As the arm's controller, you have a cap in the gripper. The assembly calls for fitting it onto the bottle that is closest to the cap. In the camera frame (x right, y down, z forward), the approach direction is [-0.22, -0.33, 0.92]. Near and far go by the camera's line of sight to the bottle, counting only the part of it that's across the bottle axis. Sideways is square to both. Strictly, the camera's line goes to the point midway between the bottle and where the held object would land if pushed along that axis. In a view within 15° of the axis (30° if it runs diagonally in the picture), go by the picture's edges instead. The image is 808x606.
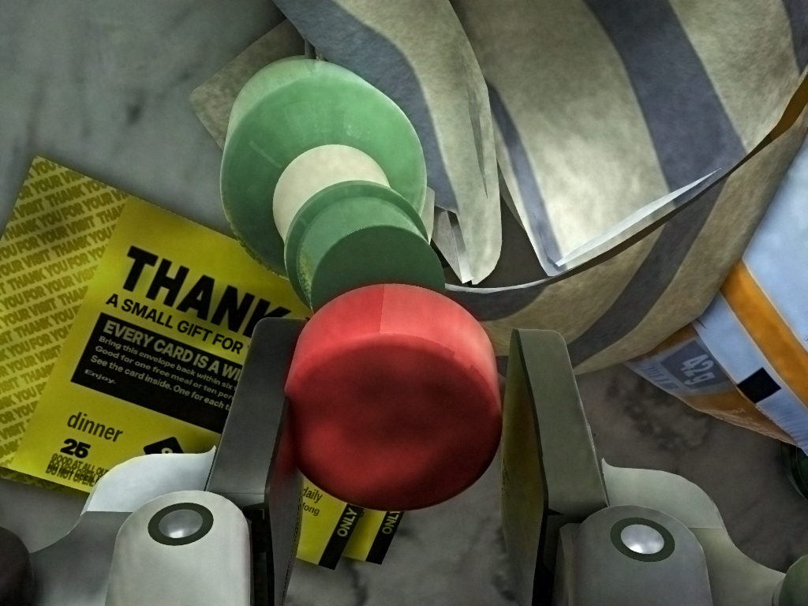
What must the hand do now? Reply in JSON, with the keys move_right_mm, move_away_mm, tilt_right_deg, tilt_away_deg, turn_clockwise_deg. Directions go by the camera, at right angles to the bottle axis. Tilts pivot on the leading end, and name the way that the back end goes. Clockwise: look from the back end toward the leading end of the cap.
{"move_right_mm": 3.6, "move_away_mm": -1.0, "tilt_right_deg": 16, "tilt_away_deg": 0, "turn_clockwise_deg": 0}

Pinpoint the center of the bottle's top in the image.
[378, 292]

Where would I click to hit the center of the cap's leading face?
[394, 372]

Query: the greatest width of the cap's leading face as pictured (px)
204

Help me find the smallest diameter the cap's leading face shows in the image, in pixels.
169

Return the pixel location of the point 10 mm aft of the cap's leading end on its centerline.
[391, 416]

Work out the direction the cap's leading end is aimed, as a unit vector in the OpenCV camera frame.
[0.03, -0.46, 0.89]

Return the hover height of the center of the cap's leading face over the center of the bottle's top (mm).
24.0

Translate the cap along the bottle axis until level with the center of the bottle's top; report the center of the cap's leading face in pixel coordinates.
[361, 309]

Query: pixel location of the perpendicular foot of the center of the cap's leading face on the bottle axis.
[415, 352]
